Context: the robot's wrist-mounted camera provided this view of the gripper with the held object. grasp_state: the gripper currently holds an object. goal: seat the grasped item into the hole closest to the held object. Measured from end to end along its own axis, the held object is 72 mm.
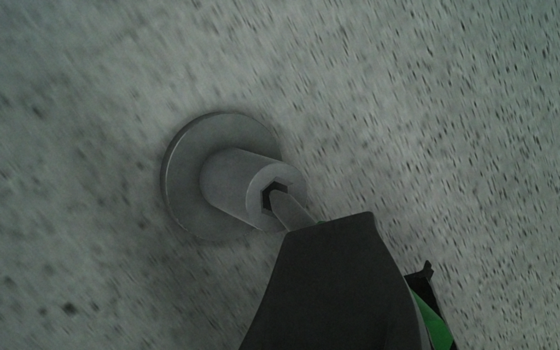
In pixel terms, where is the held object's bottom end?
[273, 194]
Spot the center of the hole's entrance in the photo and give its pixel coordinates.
[277, 198]
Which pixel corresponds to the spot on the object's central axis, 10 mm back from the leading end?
[287, 209]
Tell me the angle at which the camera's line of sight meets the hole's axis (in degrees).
34
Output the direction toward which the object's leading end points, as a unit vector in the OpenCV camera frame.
[-0.38, -0.40, 0.83]
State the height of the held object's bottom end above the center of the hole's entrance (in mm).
6.1
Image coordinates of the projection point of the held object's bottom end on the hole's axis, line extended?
[288, 202]
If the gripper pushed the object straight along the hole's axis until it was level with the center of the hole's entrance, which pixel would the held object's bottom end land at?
[263, 190]
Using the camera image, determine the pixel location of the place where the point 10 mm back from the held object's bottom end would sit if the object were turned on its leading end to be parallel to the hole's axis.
[292, 201]
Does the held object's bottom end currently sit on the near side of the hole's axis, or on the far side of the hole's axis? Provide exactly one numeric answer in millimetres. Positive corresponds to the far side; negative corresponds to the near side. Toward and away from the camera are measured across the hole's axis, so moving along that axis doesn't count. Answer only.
-6.0
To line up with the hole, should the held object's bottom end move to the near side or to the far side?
Far side
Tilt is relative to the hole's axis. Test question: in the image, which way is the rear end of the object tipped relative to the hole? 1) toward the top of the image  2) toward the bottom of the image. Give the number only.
2
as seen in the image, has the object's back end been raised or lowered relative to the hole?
it's been lowered.
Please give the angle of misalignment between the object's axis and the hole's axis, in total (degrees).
15
